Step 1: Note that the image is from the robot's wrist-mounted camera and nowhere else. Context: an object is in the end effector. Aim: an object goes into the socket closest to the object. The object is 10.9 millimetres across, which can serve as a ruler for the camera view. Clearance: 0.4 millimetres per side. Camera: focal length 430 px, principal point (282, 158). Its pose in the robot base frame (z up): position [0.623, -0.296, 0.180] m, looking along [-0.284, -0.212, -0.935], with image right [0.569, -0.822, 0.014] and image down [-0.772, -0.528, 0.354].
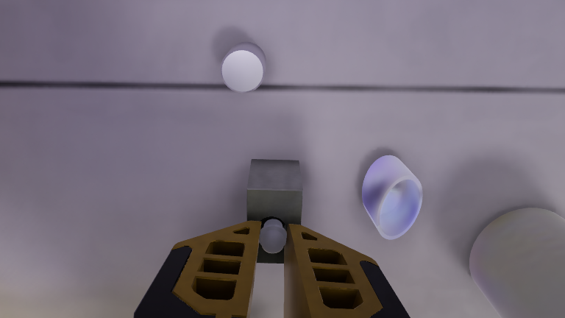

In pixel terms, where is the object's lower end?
(273, 226)
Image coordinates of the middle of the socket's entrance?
(271, 229)
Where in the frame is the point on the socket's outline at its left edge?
(256, 229)
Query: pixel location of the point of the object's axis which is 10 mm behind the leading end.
(272, 242)
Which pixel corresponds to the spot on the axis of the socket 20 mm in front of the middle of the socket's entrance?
(270, 259)
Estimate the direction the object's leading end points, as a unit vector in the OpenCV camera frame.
[-0.01, -0.45, 0.89]
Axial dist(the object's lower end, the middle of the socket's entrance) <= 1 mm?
Yes
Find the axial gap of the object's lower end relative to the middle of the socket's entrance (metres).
0.0006
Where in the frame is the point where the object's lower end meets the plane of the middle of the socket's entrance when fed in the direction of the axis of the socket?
(273, 226)
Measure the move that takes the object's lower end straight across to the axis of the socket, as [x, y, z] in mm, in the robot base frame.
[-1.8, -0.4, 0.0]
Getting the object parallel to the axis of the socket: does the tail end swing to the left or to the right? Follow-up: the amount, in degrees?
0°
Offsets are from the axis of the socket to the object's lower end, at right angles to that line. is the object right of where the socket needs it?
yes
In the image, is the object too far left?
No
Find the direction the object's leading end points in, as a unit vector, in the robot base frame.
[0.09, 0.05, -0.99]
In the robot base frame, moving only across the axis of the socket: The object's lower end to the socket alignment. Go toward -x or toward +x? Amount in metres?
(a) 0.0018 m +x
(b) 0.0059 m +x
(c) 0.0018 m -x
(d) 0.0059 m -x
c
